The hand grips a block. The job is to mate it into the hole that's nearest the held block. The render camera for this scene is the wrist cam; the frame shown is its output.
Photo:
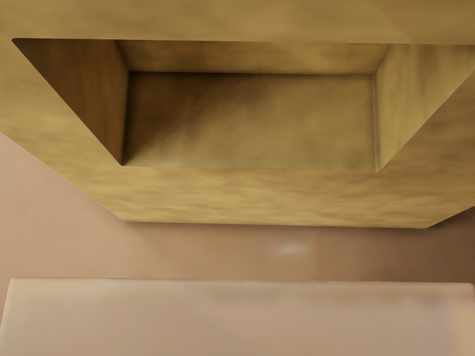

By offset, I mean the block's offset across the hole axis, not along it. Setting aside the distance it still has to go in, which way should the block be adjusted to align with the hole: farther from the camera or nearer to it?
Nearer
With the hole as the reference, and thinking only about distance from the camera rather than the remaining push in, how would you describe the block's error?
Further from the camera than the target
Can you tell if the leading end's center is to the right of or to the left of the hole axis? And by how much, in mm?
left, 0.5 mm
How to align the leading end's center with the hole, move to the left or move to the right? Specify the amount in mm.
right, 0.5 mm
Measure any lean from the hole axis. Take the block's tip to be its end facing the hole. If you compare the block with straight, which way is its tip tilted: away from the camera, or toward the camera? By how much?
Away from the camera, 11 degrees
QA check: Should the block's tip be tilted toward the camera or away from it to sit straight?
The tip should be tilted 11° toward the camera.
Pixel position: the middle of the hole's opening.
(249, 125)
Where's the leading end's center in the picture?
(242, 321)
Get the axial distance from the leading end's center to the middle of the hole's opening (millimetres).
34.8 mm
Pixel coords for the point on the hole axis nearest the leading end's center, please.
(245, 321)
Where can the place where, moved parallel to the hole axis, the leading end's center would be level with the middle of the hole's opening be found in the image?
(246, 131)
